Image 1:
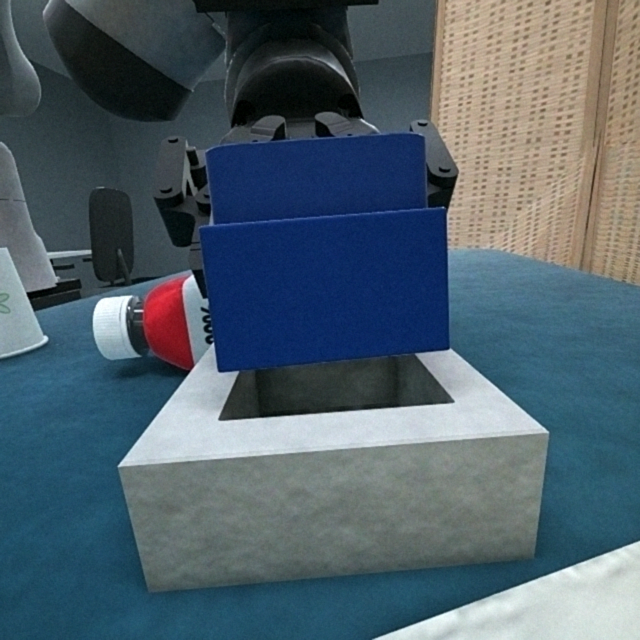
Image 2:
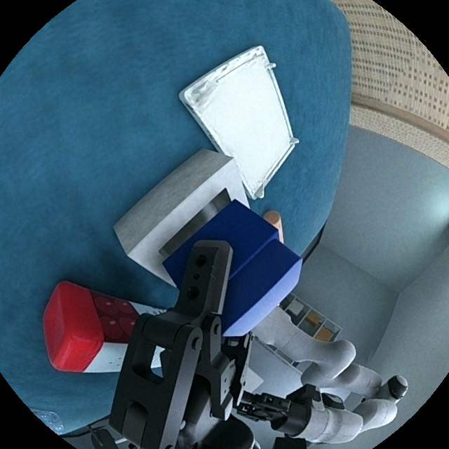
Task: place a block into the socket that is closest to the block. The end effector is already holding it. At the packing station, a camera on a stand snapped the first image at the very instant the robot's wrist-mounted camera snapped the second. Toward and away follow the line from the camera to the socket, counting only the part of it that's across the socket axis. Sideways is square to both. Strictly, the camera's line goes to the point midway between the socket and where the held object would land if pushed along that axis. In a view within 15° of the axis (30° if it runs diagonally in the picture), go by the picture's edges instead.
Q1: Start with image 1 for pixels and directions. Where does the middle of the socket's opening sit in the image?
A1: x=329, y=365
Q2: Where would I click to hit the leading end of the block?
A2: x=326, y=336
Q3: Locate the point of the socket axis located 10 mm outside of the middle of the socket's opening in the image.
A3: x=328, y=339
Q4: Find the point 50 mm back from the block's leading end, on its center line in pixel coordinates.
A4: x=314, y=190
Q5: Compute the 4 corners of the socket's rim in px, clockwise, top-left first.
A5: x=251, y=343, x=396, y=332, x=456, y=403, x=216, y=421
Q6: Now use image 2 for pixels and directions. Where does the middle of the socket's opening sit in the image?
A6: x=209, y=241
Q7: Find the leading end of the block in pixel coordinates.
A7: x=215, y=251
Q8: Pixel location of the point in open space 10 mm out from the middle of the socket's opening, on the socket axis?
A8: x=217, y=248
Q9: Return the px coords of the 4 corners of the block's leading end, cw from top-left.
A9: x=160, y=263, x=235, y=197, x=252, y=242, x=201, y=289
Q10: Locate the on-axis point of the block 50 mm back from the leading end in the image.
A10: x=261, y=297
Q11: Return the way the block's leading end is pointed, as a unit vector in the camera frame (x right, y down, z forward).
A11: [-0.61, -0.53, 0.59]
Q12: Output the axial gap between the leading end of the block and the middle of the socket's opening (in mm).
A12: 10 mm
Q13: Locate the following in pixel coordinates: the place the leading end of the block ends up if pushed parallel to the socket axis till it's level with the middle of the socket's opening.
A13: x=207, y=244
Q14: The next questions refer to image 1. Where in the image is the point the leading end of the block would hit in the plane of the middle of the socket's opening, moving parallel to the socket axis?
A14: x=327, y=363
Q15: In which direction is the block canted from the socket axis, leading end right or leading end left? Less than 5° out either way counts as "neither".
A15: neither
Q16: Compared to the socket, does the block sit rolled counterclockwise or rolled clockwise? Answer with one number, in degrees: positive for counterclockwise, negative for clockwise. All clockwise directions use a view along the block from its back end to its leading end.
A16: 2
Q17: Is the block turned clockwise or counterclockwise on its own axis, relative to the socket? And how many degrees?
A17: Counterclockwise, 2°
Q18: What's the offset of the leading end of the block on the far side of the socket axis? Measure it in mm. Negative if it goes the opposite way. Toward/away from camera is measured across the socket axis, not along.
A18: 3
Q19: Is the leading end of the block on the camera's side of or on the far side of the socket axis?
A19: Far side
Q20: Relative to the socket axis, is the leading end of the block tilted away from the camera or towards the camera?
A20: Towards
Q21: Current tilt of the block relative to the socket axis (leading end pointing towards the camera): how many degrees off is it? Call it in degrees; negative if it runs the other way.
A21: 5
